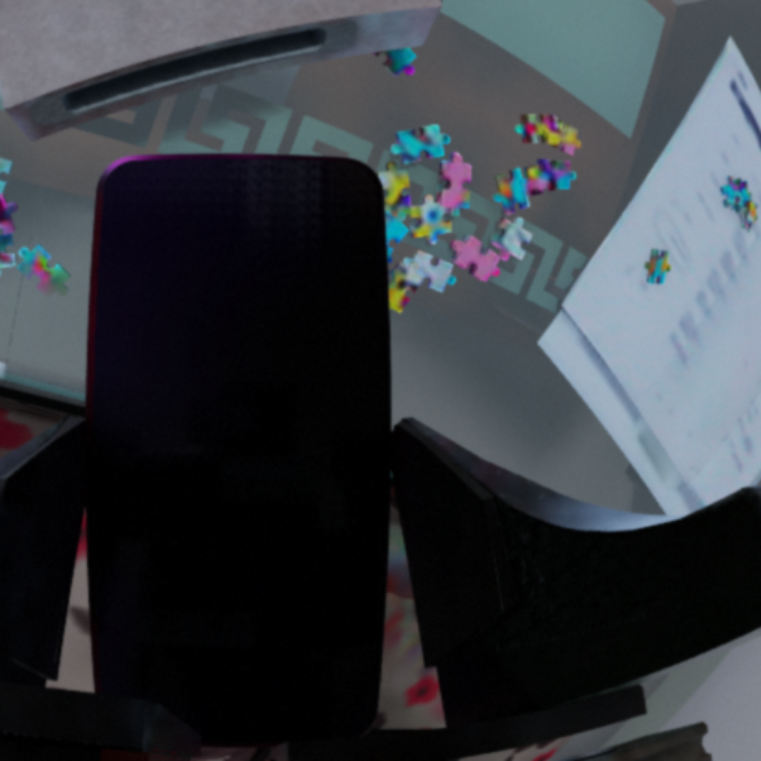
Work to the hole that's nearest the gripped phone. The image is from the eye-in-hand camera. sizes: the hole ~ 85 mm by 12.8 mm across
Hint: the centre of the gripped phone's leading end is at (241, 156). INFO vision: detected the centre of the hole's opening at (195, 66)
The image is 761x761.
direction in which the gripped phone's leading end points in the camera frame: [0.01, -1.00, 0.04]
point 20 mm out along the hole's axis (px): (212, 117)
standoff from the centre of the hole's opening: 36 mm
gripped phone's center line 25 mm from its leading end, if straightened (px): (266, 234)
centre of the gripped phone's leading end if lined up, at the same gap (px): (227, 160)
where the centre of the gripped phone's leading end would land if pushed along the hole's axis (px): (208, 62)

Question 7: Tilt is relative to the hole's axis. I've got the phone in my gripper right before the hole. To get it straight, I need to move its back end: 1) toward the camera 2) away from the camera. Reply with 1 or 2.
2

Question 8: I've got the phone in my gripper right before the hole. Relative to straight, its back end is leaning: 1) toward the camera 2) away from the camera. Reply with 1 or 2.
1

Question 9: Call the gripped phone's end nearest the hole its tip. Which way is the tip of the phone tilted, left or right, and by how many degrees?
Right, 16 degrees

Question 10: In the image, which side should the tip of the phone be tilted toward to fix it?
Left

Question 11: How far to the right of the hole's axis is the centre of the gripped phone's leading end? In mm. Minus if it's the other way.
4

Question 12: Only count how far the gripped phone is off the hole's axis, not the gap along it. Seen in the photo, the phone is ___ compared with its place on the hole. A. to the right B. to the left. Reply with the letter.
A

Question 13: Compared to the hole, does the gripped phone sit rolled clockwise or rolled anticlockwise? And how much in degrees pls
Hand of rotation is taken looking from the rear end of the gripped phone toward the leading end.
1° clockwise

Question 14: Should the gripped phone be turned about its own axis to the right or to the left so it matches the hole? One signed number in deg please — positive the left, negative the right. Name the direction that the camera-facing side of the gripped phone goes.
1
